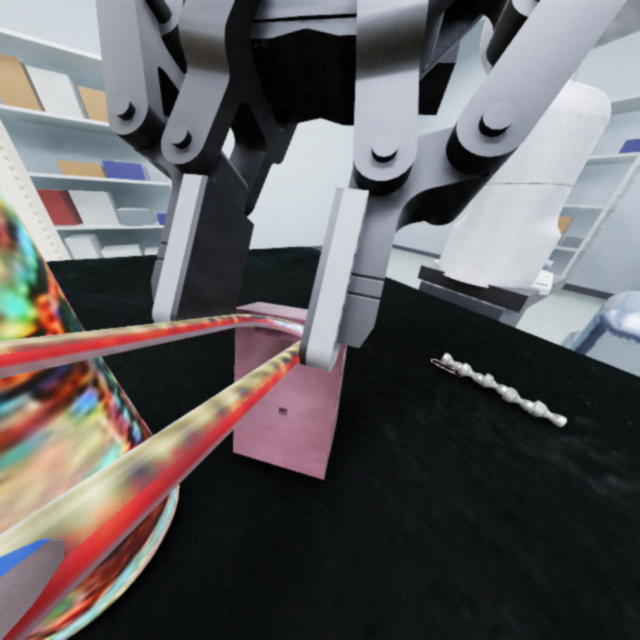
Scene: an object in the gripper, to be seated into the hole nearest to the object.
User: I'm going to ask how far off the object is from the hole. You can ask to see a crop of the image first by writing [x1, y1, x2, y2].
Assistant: [100, 240, 410, 550]
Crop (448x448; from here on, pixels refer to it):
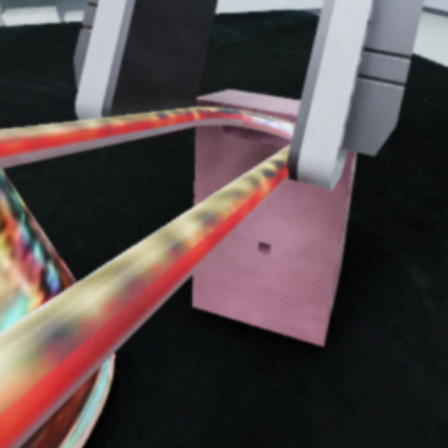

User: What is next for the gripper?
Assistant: Tilt the object's rear end 2 degrees left and 6 degrees toward the bottom of the picture, pivoting on its leading end. Twist it 4 degrees counterclockwise, as seen from its rear end. Move the object 0.8 mm left and 4.8 mm toward the bottom of the picture. Then slide it straight in.

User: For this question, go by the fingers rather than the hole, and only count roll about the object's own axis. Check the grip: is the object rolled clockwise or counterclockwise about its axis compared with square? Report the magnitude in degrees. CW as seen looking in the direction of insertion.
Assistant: 2 degrees clockwise

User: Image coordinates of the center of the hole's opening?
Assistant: [274, 135]

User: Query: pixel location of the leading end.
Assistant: [269, 122]

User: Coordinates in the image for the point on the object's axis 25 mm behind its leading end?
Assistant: [223, 140]

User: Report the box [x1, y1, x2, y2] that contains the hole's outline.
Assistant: [222, 116, 330, 154]

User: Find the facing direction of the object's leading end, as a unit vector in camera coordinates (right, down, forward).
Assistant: [0.17, -0.10, 0.98]

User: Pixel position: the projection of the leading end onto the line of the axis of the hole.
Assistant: [267, 140]

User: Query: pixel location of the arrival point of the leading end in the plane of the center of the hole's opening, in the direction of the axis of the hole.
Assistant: [276, 118]
